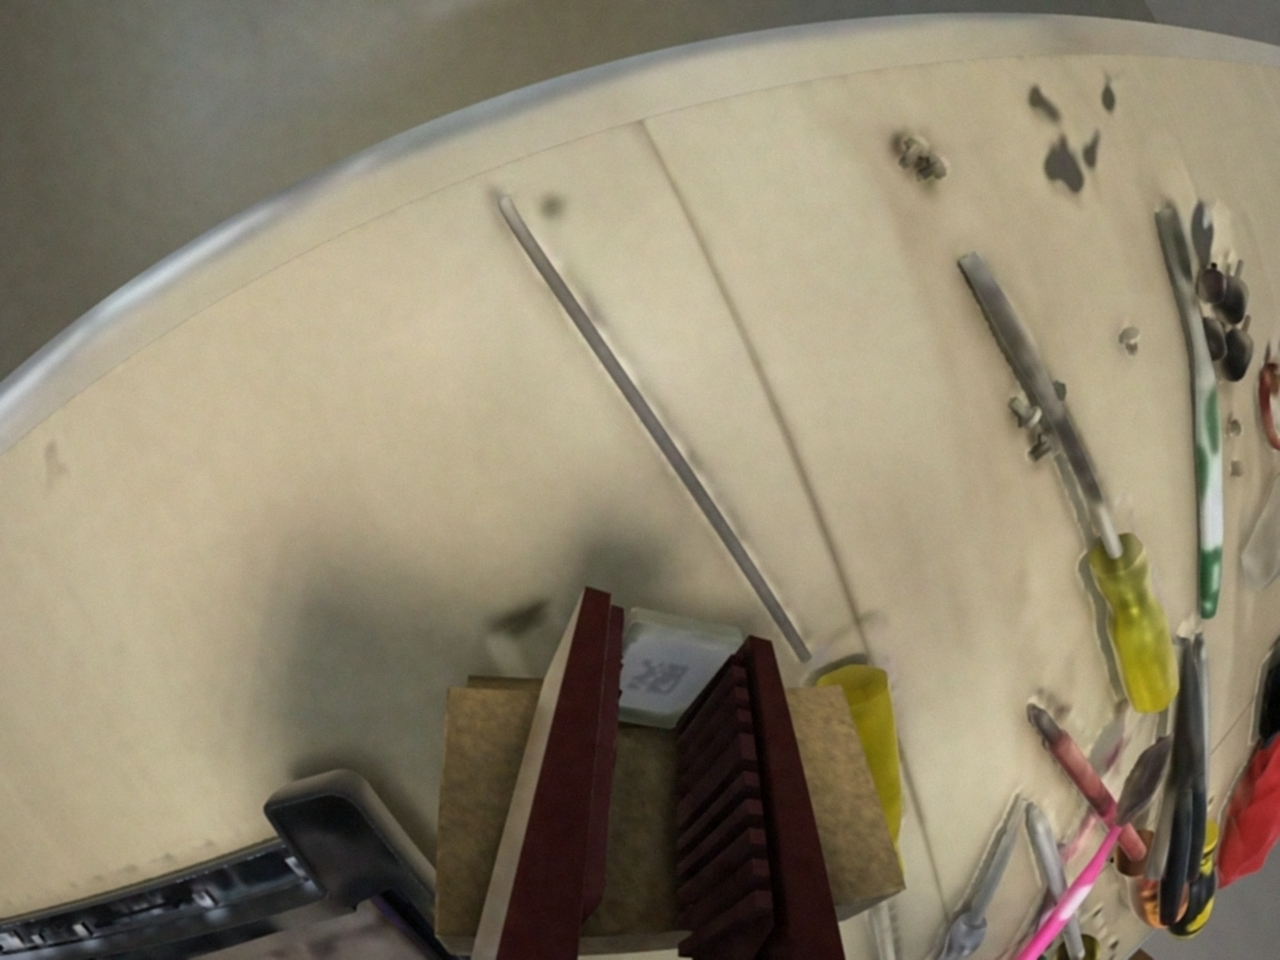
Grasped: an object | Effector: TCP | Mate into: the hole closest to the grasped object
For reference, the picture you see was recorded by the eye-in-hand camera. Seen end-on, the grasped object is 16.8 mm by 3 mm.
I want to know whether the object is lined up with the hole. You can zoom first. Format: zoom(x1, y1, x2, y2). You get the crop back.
zoom(540, 580, 730, 770)
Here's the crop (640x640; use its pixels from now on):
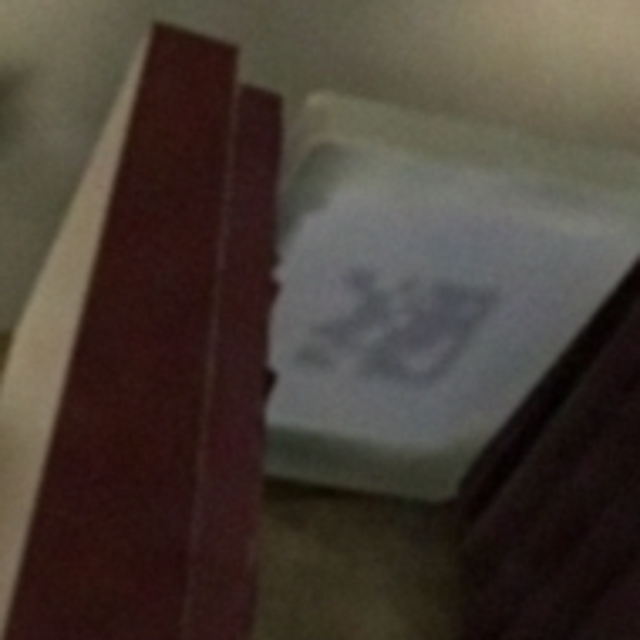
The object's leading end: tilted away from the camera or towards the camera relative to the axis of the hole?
Towards
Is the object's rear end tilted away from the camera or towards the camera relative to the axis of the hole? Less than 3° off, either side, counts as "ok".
Away
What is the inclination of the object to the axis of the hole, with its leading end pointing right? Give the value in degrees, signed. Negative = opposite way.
-10
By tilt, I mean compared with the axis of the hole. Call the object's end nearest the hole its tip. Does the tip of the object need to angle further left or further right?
Further right
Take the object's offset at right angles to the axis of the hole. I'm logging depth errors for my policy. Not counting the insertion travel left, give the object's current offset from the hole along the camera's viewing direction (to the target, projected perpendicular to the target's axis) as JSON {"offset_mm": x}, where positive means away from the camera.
{"offset_mm": -0.6}
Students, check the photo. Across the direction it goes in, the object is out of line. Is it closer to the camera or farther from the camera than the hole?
Closer
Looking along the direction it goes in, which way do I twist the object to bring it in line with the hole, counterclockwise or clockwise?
Twist it 4° counterclockwise.
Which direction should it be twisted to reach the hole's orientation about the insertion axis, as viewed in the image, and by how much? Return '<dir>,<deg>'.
counterclockwise,4
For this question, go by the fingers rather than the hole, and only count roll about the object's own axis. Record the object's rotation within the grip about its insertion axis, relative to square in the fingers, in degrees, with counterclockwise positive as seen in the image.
+6°
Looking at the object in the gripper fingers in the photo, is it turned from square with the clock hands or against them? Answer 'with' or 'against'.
against
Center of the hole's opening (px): [286, 468]
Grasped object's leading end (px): [289, 458]
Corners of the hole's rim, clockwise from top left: [109, 435], [450, 434], [460, 496], [113, 499]
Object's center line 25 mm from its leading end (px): [499, 161]
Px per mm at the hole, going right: 20.0
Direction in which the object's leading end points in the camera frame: [-0.36, 0.75, 0.56]
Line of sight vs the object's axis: 36°
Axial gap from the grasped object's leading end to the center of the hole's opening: 2.1 mm
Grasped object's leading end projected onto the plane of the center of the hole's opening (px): [283, 478]
